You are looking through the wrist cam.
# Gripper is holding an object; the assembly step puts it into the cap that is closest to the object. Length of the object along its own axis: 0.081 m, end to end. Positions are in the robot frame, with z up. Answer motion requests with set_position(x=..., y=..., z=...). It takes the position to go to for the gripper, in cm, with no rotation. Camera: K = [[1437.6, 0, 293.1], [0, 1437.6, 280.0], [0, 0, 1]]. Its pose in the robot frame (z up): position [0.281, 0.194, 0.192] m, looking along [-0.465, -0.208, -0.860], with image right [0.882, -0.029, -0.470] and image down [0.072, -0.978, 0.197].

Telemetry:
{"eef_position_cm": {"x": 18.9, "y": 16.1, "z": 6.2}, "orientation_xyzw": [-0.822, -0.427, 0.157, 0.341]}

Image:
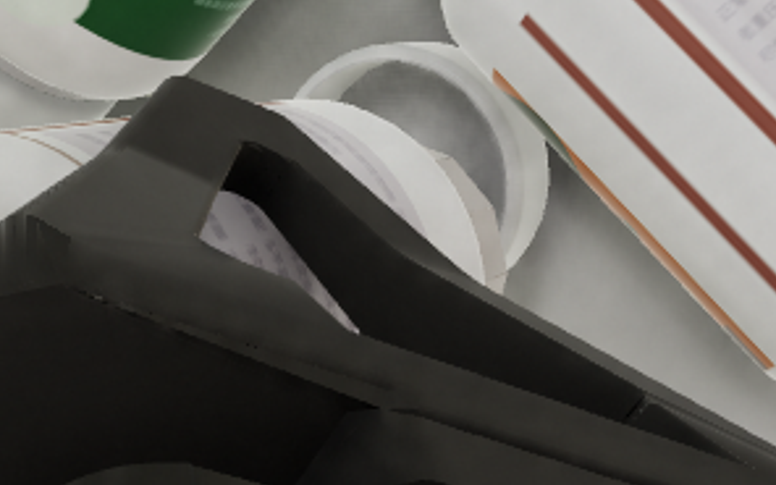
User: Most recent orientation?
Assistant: [-0.822, -0.427, 0.157, 0.341]
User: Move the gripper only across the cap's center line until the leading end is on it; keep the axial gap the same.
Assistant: set_position(x=18.4, y=17.0, z=6.2)
